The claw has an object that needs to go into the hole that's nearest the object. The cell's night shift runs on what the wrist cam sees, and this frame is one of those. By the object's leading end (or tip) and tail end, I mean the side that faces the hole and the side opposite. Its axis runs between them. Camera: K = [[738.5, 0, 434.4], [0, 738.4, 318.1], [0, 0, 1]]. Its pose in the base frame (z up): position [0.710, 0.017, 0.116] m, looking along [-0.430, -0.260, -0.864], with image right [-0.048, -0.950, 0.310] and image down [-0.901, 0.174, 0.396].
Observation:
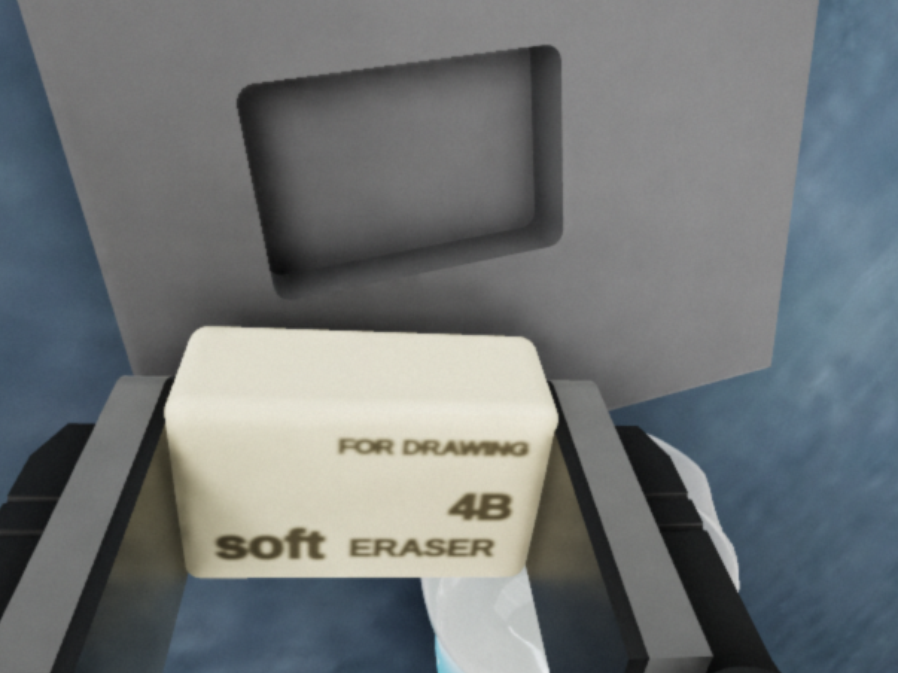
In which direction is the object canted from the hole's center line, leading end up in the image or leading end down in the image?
Up

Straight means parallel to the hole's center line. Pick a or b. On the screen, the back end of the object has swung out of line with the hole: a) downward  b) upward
a

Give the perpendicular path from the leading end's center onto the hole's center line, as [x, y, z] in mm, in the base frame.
[25.9, -12.4, 0.0]

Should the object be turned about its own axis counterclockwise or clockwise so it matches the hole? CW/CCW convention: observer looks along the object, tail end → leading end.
Counterclockwise

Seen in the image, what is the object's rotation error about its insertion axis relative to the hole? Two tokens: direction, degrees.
clockwise 9

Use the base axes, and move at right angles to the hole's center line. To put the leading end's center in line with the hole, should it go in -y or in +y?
-y

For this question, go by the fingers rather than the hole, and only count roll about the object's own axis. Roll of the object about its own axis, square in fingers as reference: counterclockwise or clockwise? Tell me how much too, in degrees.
1 degree clockwise

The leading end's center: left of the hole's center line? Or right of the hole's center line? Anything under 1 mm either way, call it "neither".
Left

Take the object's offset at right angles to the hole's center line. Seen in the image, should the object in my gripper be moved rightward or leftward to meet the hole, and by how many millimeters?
Rightward, 11.1 mm

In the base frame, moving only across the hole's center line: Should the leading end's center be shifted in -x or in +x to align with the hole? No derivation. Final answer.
+x

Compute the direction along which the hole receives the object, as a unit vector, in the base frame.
[0.00, 0.00, -1.00]

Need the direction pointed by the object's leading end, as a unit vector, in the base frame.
[0.12, -0.24, -0.96]

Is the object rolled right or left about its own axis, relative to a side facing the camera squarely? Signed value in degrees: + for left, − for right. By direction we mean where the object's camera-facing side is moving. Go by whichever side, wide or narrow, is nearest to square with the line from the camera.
-2

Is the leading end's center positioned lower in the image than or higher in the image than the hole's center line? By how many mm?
26.5 mm lower

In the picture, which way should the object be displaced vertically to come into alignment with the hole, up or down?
Up

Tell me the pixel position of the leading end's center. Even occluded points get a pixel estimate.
(363, 411)

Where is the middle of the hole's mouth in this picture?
(417, 174)

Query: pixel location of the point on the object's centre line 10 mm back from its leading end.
(363, 467)

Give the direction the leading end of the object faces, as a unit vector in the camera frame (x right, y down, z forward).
[-0.08, -0.53, 0.84]

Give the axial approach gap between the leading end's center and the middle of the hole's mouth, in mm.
12.4

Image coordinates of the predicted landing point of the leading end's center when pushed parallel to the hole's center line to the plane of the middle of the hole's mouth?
(343, 367)

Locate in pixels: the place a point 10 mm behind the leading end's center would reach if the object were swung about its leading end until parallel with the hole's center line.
(383, 455)

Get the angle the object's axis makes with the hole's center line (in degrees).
15
